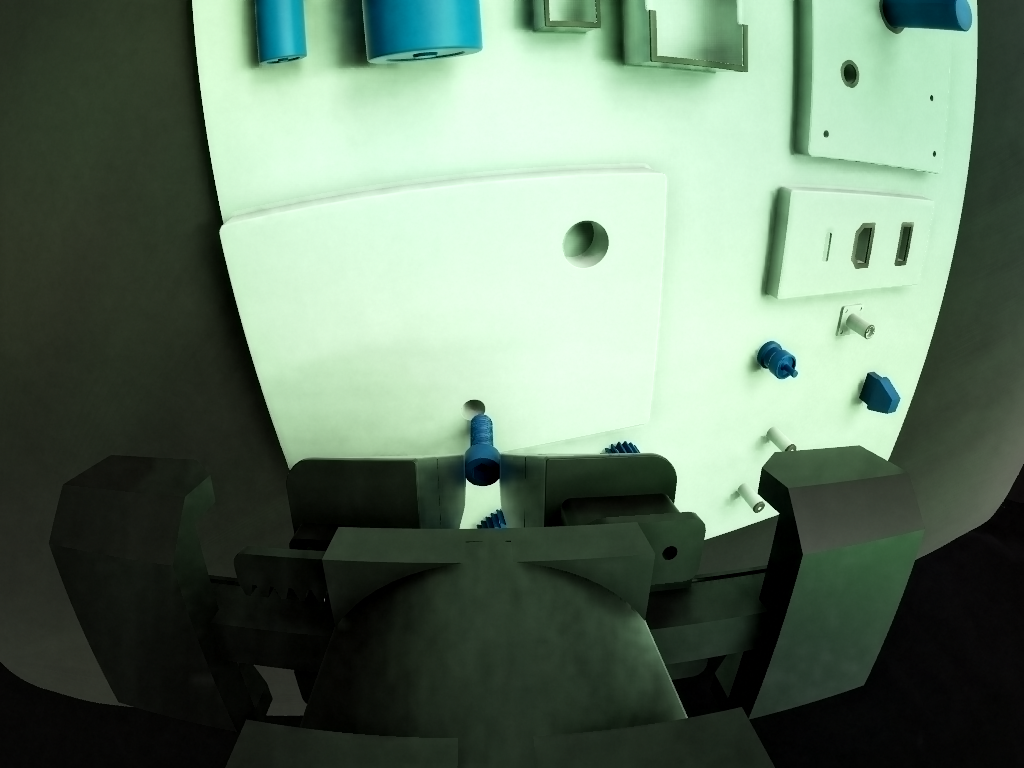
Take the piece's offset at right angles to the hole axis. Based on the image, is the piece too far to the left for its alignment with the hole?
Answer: No
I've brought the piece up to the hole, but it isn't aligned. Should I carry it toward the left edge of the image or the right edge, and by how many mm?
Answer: The left edge, 1.5 mm
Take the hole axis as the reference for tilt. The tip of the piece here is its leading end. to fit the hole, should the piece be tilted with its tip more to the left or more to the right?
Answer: left
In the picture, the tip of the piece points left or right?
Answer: right
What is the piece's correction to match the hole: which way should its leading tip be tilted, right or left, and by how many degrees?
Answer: Left, 10 degrees
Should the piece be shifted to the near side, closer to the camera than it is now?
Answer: Yes
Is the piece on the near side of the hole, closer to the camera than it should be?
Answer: No
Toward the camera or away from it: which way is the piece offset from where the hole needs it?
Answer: Away
